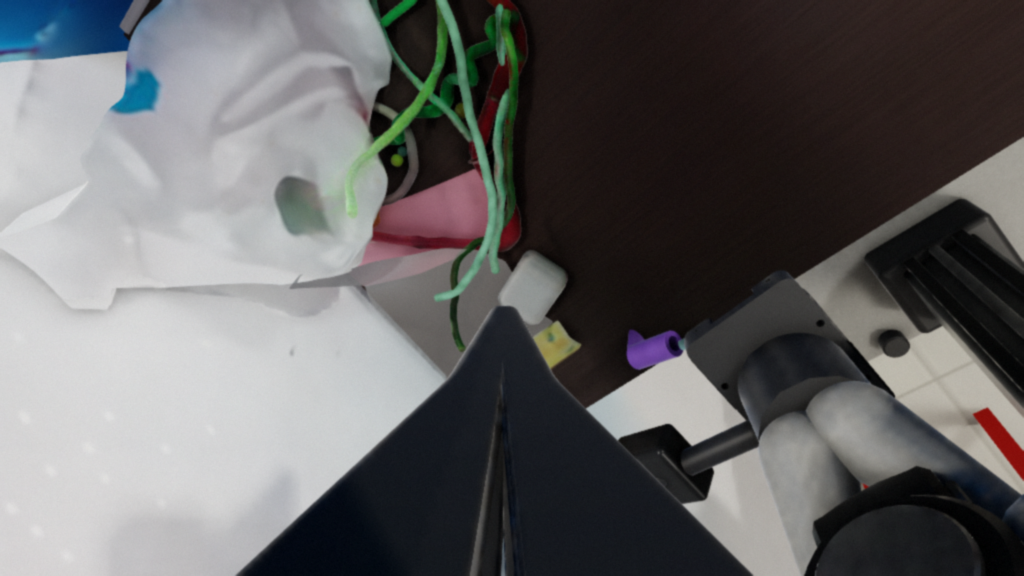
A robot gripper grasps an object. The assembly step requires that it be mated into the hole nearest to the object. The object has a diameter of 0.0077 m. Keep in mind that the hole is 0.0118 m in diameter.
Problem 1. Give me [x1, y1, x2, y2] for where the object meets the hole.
[630, 310, 730, 410]
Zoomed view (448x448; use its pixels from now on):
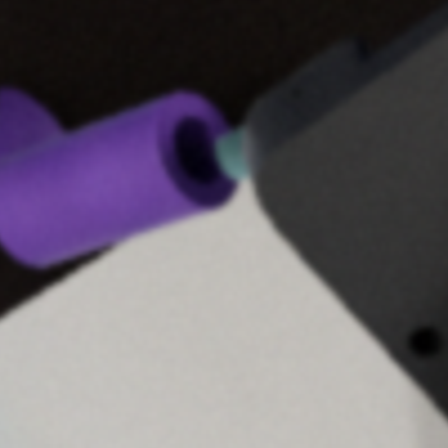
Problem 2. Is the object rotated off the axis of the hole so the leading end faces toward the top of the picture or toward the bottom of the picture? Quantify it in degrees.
Unclear from this view: probably between 8° up and 20° down. A closer look or another angle would help.
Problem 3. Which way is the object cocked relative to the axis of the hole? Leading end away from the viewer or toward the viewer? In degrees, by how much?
Hard to tell from this view: probably between 29° toward and 1° toward. A closer look or another angle would help.
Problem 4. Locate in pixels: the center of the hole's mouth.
(198, 150)
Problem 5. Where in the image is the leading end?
(229, 160)
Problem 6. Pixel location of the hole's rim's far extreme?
(219, 142)
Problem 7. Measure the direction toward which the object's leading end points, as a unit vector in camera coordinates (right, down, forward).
[-0.64, 0.47, 0.60]
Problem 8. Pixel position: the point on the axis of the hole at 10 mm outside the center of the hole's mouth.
(245, 133)
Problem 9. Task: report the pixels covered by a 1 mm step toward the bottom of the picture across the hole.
6.2
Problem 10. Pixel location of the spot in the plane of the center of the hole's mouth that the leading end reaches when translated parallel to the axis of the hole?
(207, 168)
